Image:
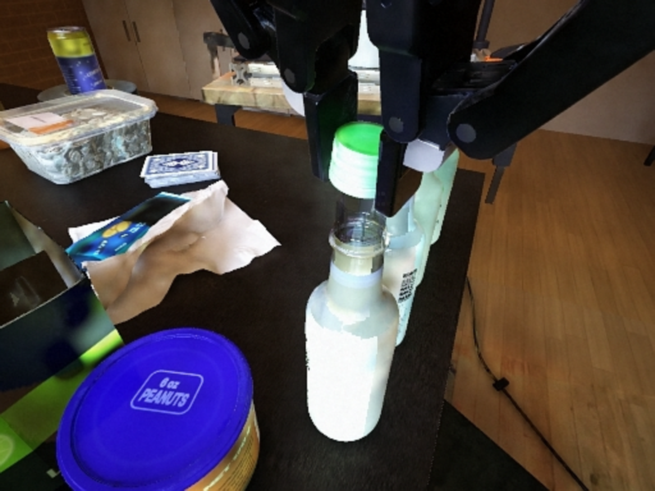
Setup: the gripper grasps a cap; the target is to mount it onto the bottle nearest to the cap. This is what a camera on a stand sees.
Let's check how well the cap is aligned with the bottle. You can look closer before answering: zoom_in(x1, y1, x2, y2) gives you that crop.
zoom_in(310, 130, 440, 260)
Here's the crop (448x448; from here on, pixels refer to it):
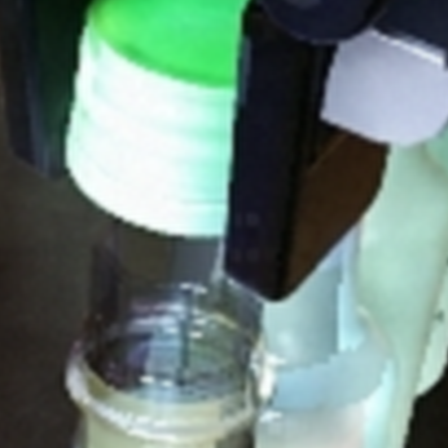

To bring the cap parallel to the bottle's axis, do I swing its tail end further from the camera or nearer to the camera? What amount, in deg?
further, 5 deg

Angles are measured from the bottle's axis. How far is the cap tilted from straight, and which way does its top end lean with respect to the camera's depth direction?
5 degrees, top end toward the camera

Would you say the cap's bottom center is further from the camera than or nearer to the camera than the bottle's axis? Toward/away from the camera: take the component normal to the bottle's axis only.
further

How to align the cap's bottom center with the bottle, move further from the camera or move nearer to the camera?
nearer

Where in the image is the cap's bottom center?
[178, 168]

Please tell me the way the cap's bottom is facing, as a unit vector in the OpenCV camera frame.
[-0.12, 0.71, 0.69]

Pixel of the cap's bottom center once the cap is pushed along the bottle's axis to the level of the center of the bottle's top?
[173, 226]
